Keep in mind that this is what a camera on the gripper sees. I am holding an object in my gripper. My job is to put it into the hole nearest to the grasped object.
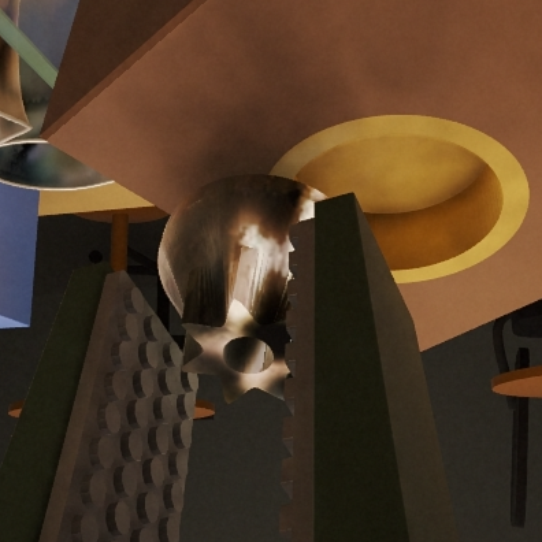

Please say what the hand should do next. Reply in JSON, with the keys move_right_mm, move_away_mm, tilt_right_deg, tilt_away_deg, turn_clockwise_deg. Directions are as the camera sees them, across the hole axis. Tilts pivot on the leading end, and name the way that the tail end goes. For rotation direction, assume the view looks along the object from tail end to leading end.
{"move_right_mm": 17.7, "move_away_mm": -1.6, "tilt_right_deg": 2, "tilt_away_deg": 15, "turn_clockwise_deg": 0}
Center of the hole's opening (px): (392, 207)
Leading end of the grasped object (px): (261, 257)
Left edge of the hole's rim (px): (284, 207)
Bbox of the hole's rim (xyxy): [284, 133, 503, 270]
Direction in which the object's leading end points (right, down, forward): [0.11, -0.52, 0.85]
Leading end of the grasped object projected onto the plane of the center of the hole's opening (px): (263, 215)
